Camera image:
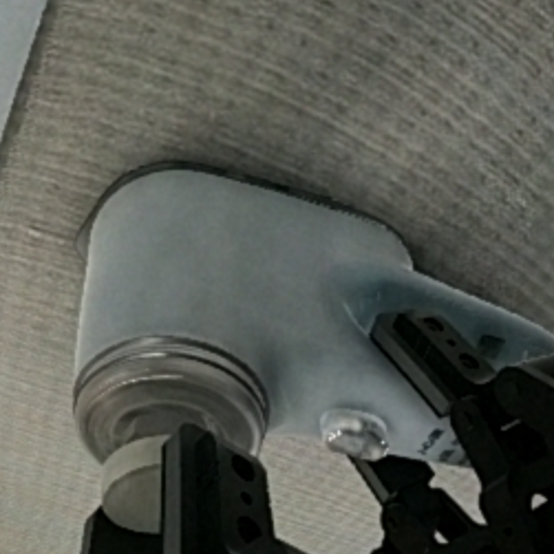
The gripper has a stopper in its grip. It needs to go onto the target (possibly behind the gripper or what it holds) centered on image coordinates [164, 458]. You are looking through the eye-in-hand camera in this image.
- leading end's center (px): (159, 475)
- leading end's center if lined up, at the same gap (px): (162, 481)
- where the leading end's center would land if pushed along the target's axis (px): (162, 451)

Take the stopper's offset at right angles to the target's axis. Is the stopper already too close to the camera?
Yes

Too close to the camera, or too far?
Too close.
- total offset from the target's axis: 3 mm
